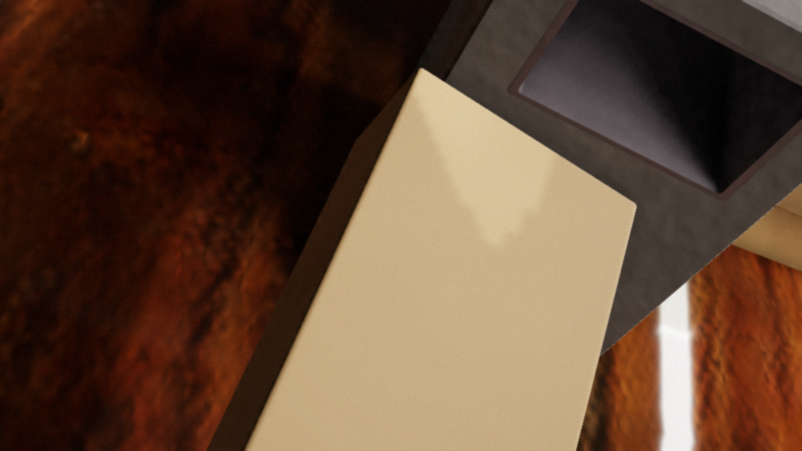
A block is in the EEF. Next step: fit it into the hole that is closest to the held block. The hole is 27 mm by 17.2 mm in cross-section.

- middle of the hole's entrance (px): (662, 94)
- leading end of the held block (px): (491, 170)
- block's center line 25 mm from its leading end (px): (409, 395)
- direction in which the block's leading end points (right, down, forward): [0.33, -0.78, 0.53]
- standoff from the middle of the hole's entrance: 17.4 mm
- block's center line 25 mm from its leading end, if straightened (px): (431, 379)
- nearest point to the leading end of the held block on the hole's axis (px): (649, 206)
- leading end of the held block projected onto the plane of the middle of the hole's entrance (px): (522, 64)

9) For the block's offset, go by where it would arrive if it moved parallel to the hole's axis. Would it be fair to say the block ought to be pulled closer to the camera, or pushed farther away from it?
pushed

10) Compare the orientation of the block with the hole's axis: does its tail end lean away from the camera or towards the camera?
away

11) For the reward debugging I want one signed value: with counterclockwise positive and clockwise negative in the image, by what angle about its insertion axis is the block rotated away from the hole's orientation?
-7°

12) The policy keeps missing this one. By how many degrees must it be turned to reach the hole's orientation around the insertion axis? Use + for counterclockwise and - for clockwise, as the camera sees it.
7°

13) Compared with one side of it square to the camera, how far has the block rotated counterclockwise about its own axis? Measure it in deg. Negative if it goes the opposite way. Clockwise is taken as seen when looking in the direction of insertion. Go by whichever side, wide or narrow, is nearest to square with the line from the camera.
-19

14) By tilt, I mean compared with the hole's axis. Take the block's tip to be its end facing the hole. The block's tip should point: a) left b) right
a

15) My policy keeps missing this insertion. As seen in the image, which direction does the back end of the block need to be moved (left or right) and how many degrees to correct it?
Right, 4 degrees
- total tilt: 9°
